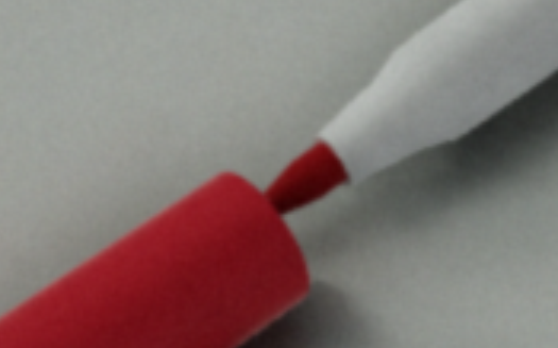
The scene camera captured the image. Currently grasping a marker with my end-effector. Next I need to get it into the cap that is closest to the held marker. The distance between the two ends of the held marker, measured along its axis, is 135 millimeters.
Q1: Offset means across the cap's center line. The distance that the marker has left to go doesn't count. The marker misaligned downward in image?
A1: No

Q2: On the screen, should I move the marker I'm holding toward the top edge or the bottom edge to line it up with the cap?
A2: bottom

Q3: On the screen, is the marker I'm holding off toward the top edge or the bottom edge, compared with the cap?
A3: top

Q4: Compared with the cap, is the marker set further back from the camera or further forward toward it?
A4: Further back

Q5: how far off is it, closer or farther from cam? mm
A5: farther, 3 mm
